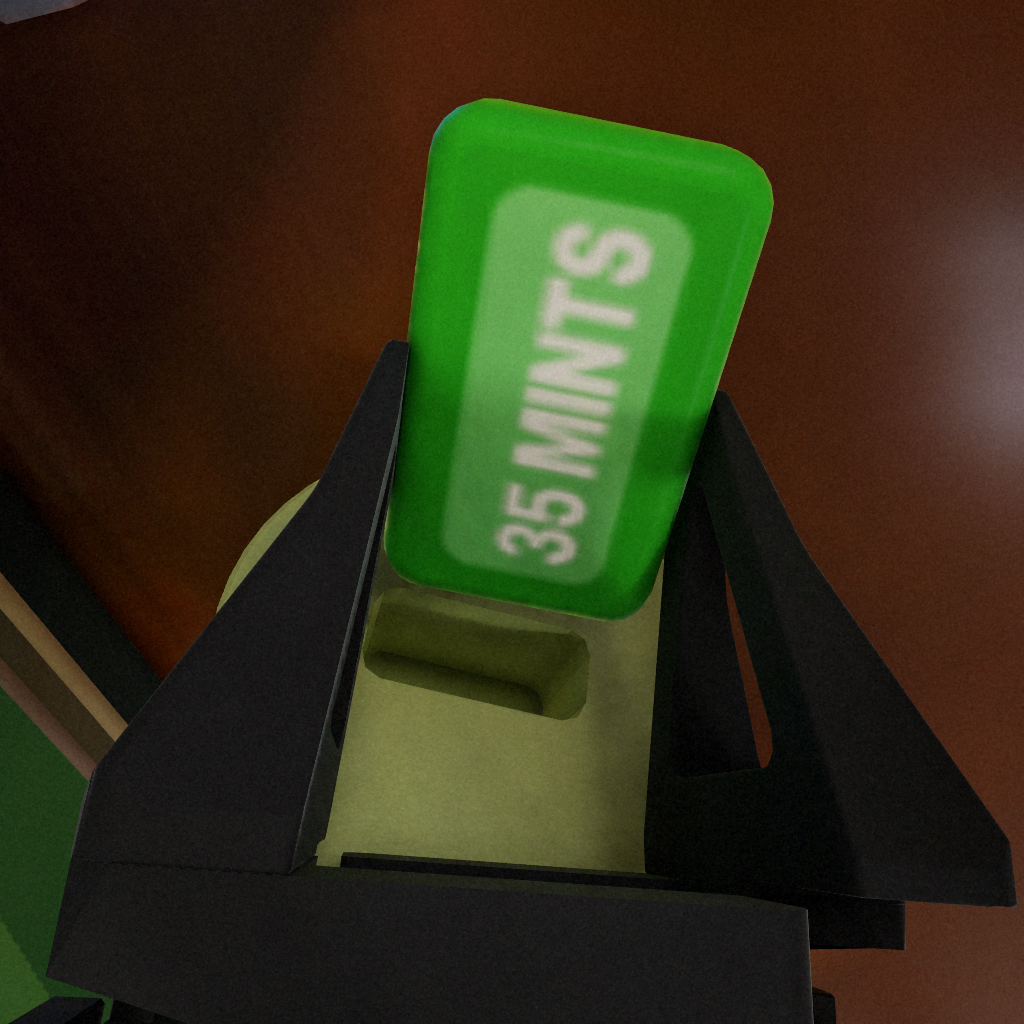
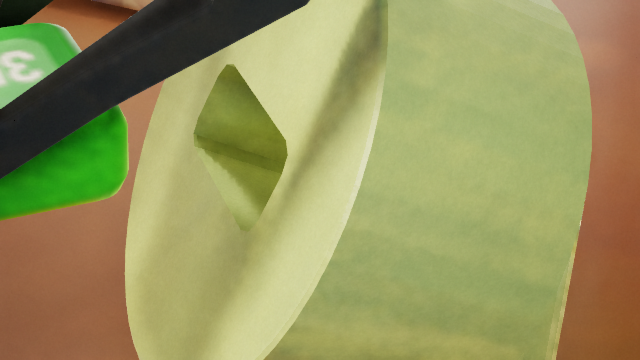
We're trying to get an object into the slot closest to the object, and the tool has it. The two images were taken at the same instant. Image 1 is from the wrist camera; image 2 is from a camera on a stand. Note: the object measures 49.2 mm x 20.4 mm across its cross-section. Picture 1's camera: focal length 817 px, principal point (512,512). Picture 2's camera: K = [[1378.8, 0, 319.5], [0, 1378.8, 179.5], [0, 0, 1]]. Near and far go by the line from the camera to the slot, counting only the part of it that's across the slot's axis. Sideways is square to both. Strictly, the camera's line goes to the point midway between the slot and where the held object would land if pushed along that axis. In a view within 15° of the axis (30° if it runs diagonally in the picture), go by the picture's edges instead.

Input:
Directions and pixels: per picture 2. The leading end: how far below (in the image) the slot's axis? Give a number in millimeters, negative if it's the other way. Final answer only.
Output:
1

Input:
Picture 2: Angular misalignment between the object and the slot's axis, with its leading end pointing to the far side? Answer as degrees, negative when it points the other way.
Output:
-2

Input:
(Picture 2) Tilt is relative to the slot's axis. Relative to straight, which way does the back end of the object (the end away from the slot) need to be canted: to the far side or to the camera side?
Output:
Camera side

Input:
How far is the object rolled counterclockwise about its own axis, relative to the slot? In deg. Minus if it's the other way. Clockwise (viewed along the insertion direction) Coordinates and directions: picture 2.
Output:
-3

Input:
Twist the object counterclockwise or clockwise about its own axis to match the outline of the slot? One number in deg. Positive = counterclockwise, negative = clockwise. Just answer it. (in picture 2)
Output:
3

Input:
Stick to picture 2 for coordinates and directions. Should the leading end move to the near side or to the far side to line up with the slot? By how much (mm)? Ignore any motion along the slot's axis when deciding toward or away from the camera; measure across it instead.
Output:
1 mm to the far side

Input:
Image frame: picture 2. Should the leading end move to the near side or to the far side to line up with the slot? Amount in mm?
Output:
1 mm to the far side

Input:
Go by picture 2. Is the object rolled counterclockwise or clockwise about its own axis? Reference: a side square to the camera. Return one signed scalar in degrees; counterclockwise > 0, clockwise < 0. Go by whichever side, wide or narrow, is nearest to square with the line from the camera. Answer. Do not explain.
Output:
-30
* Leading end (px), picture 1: (513,583)
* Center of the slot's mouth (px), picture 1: (480,652)
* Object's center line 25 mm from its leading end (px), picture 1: (538,466)
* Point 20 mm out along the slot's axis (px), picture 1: (503,615)
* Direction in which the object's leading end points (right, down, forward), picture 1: [-0.18, 0.86, 0.49]
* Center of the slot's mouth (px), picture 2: (237,143)
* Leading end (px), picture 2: (100,101)
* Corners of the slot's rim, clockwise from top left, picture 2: (227,55), (293,151), (247,242), (189,136)
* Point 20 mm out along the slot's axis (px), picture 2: (156,117)
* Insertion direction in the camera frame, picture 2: [0.84, 0.27, 0.47]
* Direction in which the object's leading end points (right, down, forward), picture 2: [0.90, -0.19, 0.39]
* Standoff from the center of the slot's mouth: 33 mm
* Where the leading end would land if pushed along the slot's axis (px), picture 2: (238,146)
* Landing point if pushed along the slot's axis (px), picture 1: (473,651)
